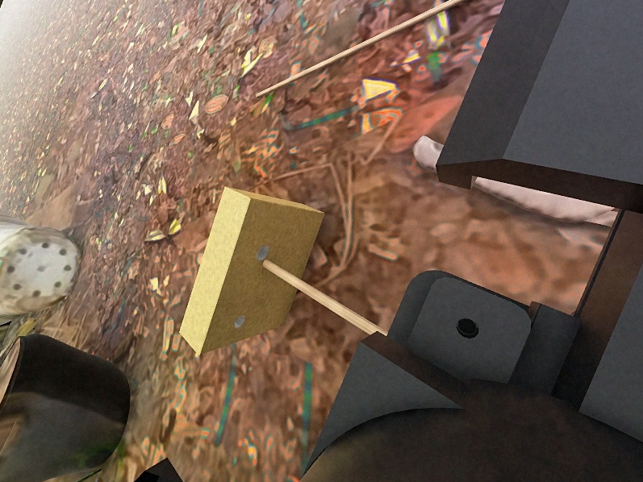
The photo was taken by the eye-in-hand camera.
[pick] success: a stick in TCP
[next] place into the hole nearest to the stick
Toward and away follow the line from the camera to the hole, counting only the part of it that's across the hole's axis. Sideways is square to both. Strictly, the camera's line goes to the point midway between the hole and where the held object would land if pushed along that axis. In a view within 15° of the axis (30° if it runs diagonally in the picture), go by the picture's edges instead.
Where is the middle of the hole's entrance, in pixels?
[262, 253]

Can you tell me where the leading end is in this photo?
[265, 262]

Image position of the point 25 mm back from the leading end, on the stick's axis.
[294, 281]

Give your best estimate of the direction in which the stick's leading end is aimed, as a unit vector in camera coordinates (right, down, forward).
[-0.72, -0.31, 0.62]

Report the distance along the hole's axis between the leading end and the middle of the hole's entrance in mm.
3.8 mm

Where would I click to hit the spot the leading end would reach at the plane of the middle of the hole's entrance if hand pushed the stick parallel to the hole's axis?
[261, 260]

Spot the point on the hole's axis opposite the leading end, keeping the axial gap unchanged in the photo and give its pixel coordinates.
[266, 255]

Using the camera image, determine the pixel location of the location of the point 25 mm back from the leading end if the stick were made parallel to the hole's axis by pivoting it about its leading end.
[294, 281]

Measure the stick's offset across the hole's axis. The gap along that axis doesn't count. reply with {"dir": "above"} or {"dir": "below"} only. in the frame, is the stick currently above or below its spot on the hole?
{"dir": "below"}

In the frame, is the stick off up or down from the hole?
down

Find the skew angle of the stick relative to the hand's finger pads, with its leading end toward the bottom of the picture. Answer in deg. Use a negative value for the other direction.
0

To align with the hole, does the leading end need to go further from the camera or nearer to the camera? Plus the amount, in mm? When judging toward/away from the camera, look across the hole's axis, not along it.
2.4 mm nearer

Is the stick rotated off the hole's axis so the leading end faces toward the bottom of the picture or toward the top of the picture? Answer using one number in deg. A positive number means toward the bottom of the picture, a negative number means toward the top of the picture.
1
